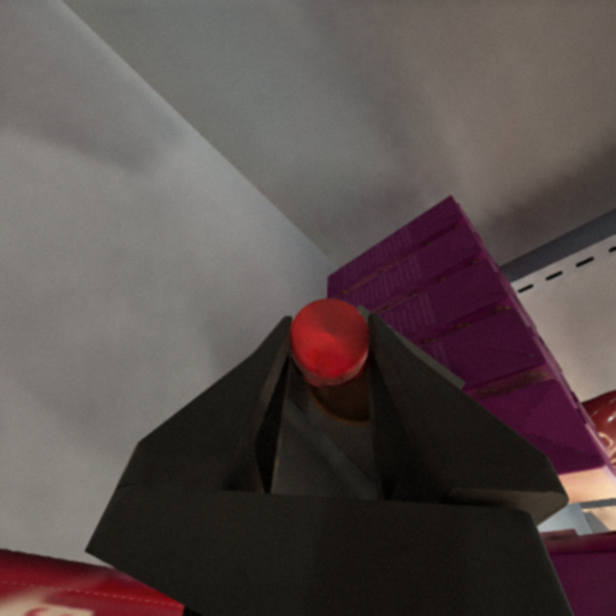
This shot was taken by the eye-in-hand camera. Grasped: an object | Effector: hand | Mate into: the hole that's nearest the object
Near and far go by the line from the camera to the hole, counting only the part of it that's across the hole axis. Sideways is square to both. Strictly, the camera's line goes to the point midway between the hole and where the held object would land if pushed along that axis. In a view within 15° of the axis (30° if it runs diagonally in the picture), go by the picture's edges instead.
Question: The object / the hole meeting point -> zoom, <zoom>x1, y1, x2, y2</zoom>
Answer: <zoom>200, 270, 450, 520</zoom>
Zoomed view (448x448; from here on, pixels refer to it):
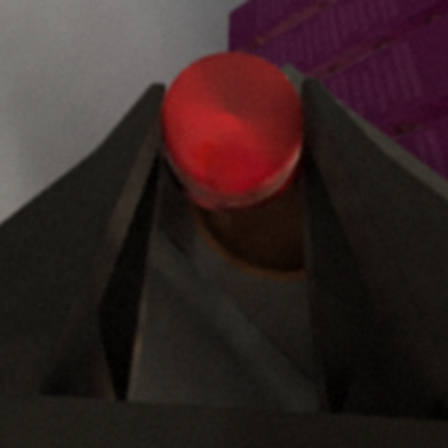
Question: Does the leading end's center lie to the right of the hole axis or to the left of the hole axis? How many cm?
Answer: 1.38 cm left
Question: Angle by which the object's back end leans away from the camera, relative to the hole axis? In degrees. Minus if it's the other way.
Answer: -27
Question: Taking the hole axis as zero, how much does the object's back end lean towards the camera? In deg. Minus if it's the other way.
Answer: 27
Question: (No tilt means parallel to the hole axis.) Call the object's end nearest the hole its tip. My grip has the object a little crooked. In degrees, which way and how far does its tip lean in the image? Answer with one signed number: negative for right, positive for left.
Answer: -3°
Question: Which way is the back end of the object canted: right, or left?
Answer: It's canted left.
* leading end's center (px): [231, 143]
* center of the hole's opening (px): [269, 199]
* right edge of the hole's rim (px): [340, 233]
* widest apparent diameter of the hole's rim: 155 px
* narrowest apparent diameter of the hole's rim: 122 px
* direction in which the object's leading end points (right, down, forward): [0.05, 0.37, 0.93]
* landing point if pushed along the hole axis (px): [216, 184]
